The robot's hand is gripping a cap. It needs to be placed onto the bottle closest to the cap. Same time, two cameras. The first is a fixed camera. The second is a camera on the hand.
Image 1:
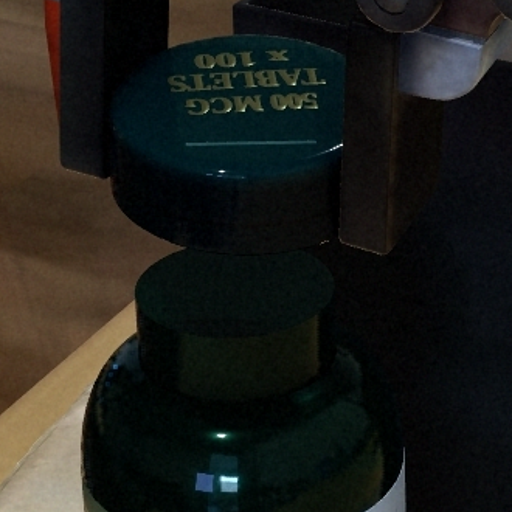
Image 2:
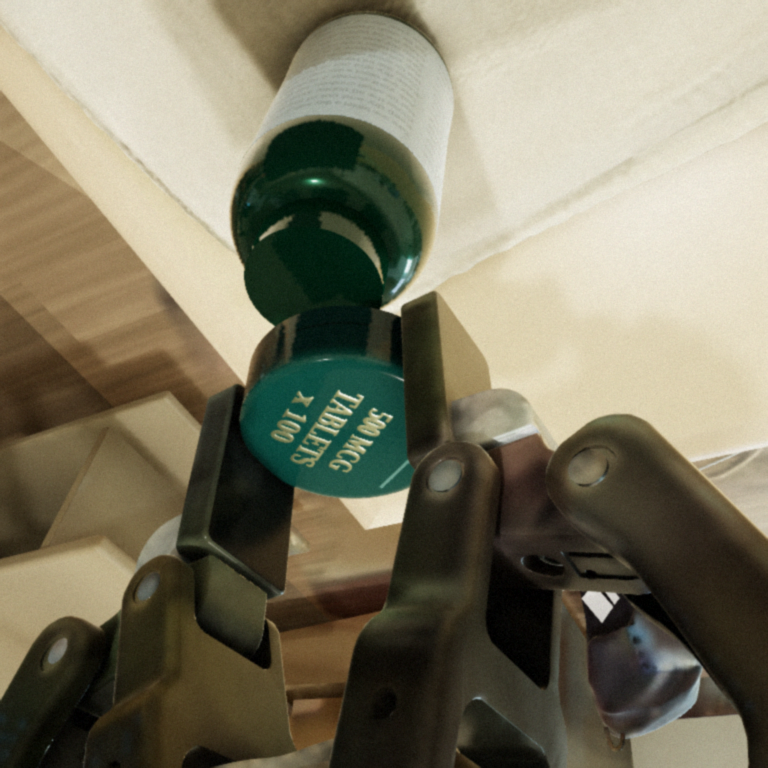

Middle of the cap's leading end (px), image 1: (247, 182)
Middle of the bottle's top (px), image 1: (234, 287)
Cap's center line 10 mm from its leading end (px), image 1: (247, 123)
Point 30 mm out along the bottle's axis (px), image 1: (226, 110)
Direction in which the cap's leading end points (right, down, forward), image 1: [0.01, 0.84, 0.54]
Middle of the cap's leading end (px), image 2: (351, 383)
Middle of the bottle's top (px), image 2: (313, 287)
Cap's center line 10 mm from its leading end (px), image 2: (348, 421)
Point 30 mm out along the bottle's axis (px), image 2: (284, 383)
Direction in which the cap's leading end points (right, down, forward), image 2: [0.03, -0.71, 0.71]
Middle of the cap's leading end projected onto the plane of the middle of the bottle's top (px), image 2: (367, 306)
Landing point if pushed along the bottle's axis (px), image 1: (254, 327)

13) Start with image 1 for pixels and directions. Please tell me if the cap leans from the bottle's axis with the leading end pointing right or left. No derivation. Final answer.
Left

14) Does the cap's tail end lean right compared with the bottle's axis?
Yes

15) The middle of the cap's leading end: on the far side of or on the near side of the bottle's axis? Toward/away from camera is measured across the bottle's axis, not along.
Near side

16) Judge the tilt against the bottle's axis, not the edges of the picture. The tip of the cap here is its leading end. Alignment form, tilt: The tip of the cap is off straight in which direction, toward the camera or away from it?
The tip is off straight by 5° away from the camera.

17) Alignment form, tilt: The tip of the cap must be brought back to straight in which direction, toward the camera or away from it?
The tip must be brought back 5° toward the camera.

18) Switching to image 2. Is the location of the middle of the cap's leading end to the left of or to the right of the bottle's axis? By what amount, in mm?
Right, 12.5 mm
